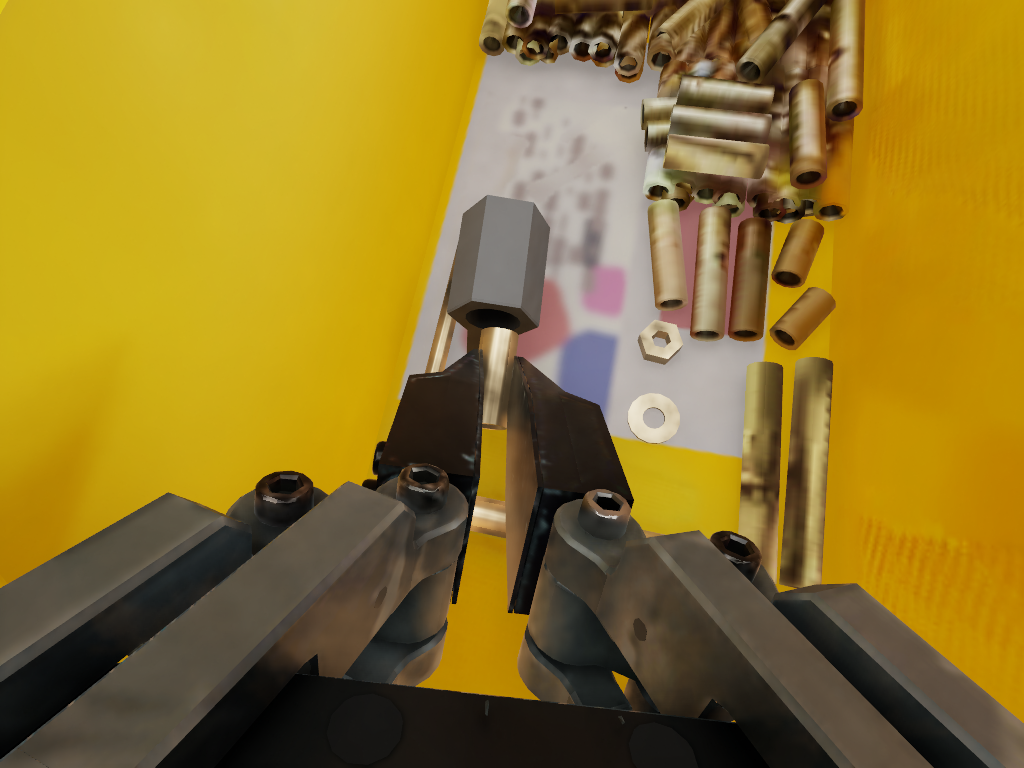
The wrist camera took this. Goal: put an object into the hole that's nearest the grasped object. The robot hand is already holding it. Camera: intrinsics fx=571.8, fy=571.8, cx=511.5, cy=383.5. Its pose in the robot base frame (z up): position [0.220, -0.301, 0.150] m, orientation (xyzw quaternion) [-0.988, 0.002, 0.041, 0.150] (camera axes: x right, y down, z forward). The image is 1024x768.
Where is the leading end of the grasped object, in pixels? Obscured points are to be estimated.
(499, 333)
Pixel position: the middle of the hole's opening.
(493, 320)
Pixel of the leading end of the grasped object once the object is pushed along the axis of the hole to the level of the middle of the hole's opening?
(501, 321)
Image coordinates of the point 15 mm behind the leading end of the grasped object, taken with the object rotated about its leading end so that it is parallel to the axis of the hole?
(491, 399)
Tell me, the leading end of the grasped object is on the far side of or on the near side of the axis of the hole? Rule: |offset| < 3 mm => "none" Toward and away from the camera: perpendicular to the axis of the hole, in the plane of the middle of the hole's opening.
none
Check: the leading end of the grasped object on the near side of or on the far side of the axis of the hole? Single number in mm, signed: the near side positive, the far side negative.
+0.2
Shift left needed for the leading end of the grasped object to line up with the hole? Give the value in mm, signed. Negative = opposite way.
+1.9
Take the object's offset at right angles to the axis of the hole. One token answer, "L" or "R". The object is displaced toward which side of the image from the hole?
R
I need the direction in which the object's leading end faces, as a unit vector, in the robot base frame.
[0.12, 0.99, 0.06]
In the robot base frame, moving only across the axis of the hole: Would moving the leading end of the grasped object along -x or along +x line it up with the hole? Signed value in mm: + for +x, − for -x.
-1.9
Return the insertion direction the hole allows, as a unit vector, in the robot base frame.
[0.11, 0.99, 0.00]
